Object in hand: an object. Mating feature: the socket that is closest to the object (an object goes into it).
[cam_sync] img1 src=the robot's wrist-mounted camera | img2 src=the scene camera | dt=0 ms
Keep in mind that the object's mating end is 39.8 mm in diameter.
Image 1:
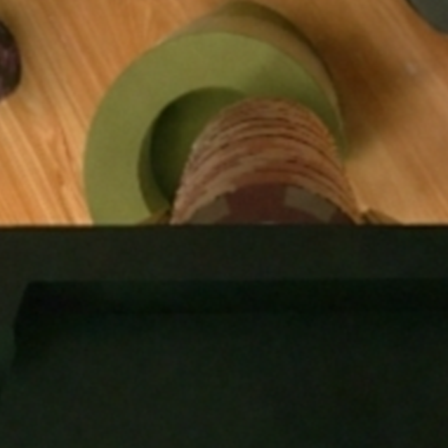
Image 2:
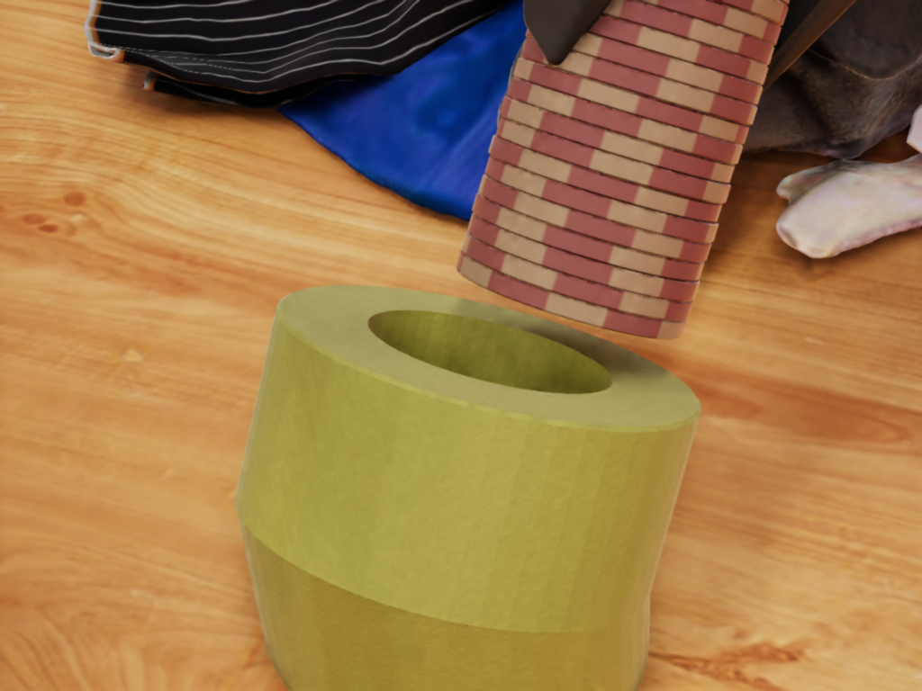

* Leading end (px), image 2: (568, 301)
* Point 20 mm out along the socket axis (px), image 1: (201, 193)
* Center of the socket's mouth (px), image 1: (213, 166)
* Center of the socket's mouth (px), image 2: (490, 350)
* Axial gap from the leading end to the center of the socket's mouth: 9.0 mm
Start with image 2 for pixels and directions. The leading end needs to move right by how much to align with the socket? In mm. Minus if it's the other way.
-10.5
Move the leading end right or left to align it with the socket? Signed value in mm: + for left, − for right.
10.5
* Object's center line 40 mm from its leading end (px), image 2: (639, 69)
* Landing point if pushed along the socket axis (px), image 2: (555, 352)
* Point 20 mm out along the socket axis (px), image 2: (519, 232)
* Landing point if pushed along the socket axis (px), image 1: (266, 164)
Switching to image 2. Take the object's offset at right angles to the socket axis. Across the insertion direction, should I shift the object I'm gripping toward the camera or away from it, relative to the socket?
I should shift it toward the camera.
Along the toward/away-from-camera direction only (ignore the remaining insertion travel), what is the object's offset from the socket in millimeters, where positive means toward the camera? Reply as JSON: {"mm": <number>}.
{"mm": -9.6}
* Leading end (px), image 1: (264, 176)
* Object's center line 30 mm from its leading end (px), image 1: (265, 222)
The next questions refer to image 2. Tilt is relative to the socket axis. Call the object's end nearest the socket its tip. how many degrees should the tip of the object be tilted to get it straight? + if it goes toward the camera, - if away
-4°
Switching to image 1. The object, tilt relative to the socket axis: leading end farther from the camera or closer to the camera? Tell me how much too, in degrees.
Farther, 2 degrees
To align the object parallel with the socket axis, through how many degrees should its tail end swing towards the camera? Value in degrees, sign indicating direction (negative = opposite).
-2
